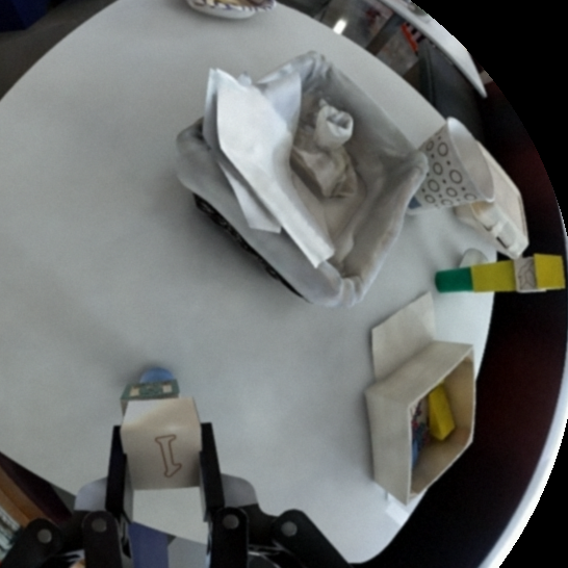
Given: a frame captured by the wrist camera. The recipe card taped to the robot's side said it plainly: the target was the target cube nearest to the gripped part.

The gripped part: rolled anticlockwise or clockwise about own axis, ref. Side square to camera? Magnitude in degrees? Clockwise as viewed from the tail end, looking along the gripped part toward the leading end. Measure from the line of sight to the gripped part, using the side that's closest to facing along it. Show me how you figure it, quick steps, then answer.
Across its leading end, its midline runs from (132, 428) to (194, 424)
Square to the camera, that would run from (132, 425) to (194, 427)
So it's rolled about 7° anticlockwise
Final answer: Anticlockwise, 7 degrees
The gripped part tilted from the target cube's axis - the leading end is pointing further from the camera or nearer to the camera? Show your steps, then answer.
If it were straight, the gripped part would be seen about 22° from end-on
It's seen about 28° from end-on
Its tail end leans 28 - 22 = 6° further from the camera, so its leading end points nearer to the camera
Final answer: Nearer
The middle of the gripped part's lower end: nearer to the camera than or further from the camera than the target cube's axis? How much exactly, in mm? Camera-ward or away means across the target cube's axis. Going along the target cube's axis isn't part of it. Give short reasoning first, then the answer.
Leading end at (163, 426), target cube at (153, 424)
Gap along the axis ≈ 3.6 mm
Pushed straight on, it lands at (163, 424)
Its miss has a component of 1.2 px nearer to the camera
Scale that way ≈ 1.84 px/mm
Offset = 1.2 / 1.84 = 0.7 mm
Final answer: Nearer, 0.7 mm
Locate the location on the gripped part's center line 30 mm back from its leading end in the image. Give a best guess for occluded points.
(162, 462)
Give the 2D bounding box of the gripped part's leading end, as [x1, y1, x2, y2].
[128, 395, 196, 453]
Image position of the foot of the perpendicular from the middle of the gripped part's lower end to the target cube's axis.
(153, 427)
